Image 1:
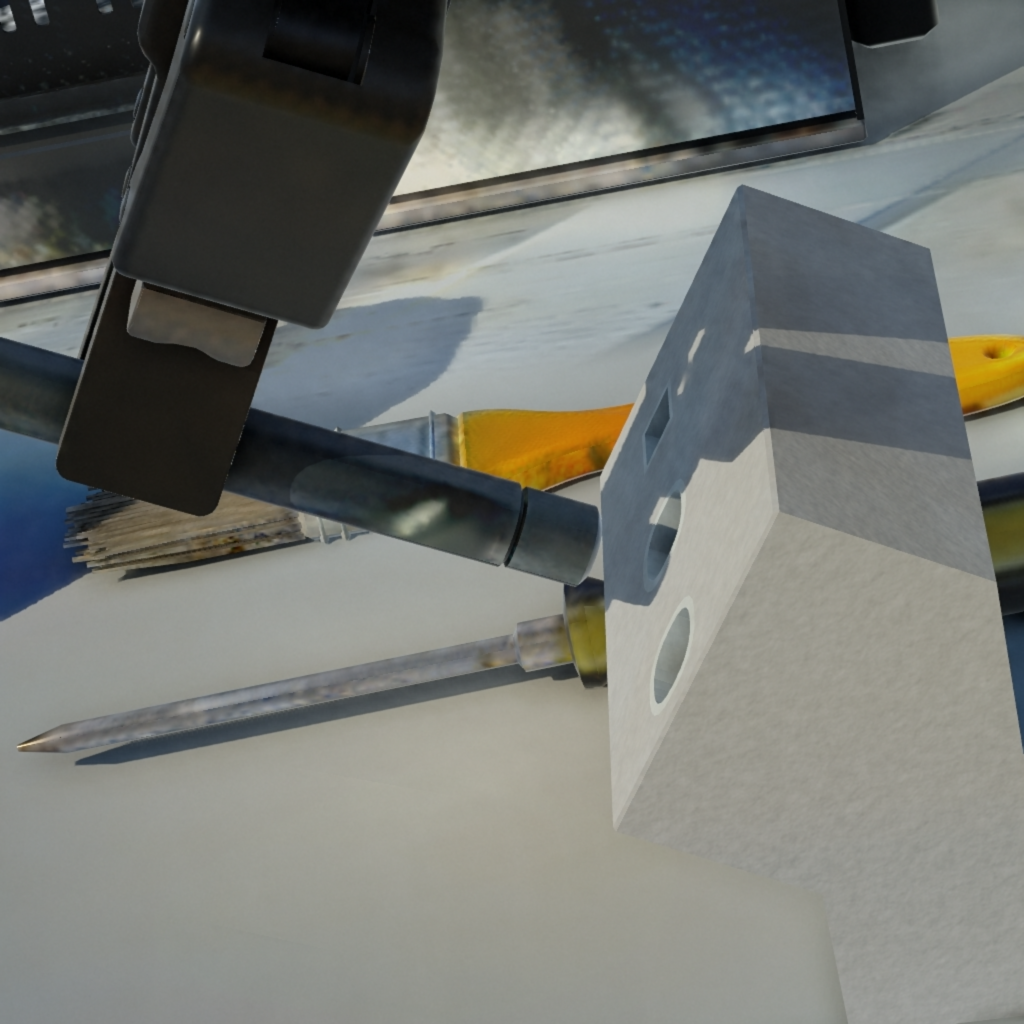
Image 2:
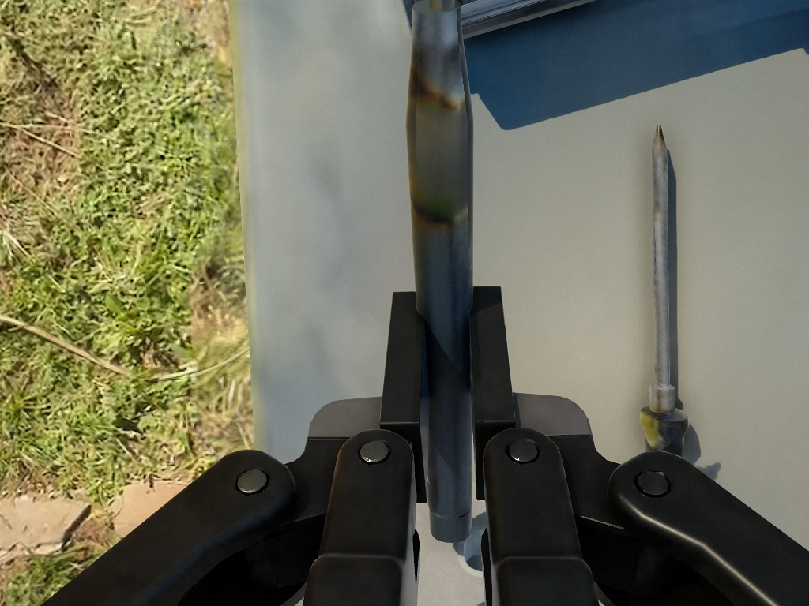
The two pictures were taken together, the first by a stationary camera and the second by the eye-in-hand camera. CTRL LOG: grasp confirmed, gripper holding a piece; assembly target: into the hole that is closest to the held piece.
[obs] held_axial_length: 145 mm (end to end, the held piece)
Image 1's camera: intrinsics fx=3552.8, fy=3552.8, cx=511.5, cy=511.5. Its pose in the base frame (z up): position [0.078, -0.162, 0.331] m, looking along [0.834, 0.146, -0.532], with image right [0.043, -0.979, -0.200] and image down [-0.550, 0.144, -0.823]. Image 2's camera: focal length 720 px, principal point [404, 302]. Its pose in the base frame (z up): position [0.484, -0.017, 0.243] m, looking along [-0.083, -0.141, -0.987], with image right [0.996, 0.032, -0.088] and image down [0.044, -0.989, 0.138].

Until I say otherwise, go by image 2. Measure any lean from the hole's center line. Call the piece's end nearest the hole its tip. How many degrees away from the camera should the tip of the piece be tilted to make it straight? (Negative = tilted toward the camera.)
3°
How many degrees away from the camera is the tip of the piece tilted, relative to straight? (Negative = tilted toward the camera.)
-3°
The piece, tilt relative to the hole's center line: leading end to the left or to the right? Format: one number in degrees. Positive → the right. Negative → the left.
0
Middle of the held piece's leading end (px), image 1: [592, 548]
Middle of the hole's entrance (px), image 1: [664, 535]
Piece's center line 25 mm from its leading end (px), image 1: [419, 500]
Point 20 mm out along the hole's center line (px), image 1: [531, 492]
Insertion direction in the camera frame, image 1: [0.93, 0.30, 0.20]
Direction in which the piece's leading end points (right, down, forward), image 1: [0.95, 0.26, 0.17]
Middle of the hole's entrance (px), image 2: [487, 550]
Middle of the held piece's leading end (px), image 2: [450, 527]
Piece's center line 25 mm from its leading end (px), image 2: [449, 464]
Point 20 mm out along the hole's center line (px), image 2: [488, 507]
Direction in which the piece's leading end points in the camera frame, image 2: [0.05, 0.79, 0.61]
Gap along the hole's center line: 11.1 mm
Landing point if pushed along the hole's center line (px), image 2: [451, 550]
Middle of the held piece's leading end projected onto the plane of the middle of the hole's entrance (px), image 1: [667, 572]
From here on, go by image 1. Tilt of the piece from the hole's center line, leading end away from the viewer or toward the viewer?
Toward
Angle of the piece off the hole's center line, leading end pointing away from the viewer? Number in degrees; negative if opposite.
-2
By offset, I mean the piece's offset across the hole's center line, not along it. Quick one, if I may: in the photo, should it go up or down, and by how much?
Up, 4.7 mm
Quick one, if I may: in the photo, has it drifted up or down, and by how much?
Down, 4.7 mm
